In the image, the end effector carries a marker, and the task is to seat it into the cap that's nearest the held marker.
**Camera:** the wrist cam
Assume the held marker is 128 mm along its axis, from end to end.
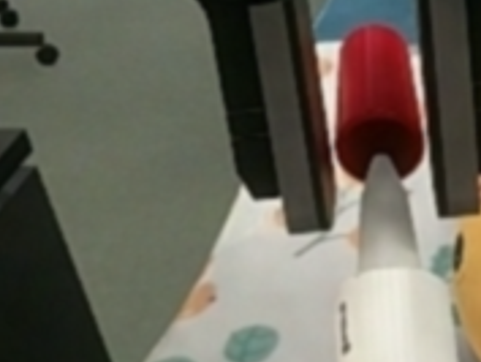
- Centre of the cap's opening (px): (380, 151)
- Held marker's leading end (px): (381, 158)
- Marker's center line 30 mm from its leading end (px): (393, 317)
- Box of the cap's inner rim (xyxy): [341, 118, 418, 183]
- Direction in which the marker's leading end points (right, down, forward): [-0.03, -0.79, 0.61]
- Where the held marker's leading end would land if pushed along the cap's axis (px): (380, 149)

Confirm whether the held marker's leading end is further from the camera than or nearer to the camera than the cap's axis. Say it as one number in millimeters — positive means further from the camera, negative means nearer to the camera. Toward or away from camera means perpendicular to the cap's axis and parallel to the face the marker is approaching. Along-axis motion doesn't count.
-0.5

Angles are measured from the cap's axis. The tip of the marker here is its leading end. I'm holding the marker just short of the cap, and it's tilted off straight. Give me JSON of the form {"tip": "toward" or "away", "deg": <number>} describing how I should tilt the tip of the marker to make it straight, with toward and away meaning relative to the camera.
{"tip": "away", "deg": 21}

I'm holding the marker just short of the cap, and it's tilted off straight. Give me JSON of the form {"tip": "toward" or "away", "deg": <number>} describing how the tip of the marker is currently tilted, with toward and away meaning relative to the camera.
{"tip": "toward", "deg": 21}
